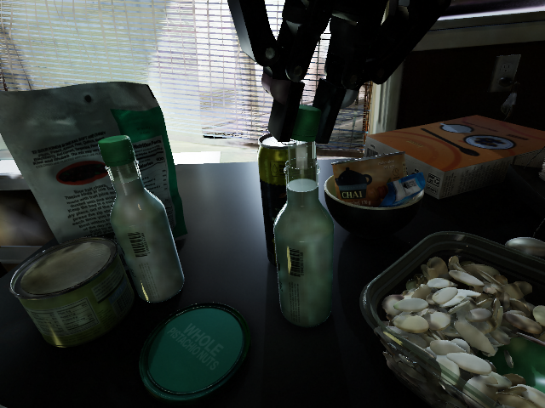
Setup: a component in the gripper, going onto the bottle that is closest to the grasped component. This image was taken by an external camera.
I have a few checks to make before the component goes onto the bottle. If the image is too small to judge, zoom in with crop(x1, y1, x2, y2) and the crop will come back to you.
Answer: crop(250, 60, 350, 160)
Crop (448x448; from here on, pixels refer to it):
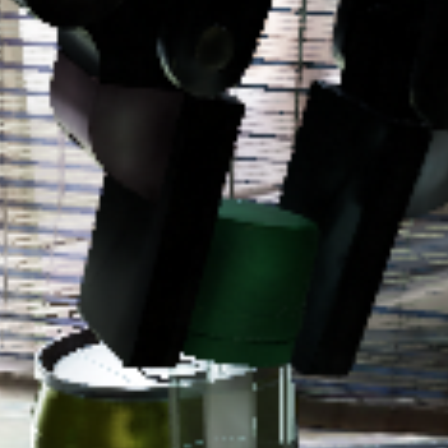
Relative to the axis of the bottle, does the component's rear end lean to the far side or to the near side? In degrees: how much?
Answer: Far side, 3 degrees
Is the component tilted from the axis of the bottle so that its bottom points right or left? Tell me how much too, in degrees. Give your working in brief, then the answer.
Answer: Bottom at (211, 343)
10 mm back along its center line: (224, 276)
If it were straight, that would be at (208, 276)
The difference has a component of 15.8 px right
At about 6.79 px/mm, that's 15.8 / 6.79 = 2.3 mm
Its rear end leans asin(2.3 / 10) = 13° that way, so its bottom points left
So: Left, 13 degrees
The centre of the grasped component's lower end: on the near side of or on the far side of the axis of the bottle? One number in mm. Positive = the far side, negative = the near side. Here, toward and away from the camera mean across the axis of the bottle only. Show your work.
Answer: Bottom at (211, 343), bottle at (228, 373)
Gap along the axis ≈ 5.9 mm
Pushed straight on, it lands at (212, 381)
Its miss has a component of 6.7 px to the near side
Scale that way ≈ 1.94 px/mm
Offset = 6.7 / 1.94 = 3.5 mm
So: -3.5
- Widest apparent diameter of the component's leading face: 162 px
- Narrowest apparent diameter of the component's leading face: 37 px
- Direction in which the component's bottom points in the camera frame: [-0.16, 0.88, 0.44]
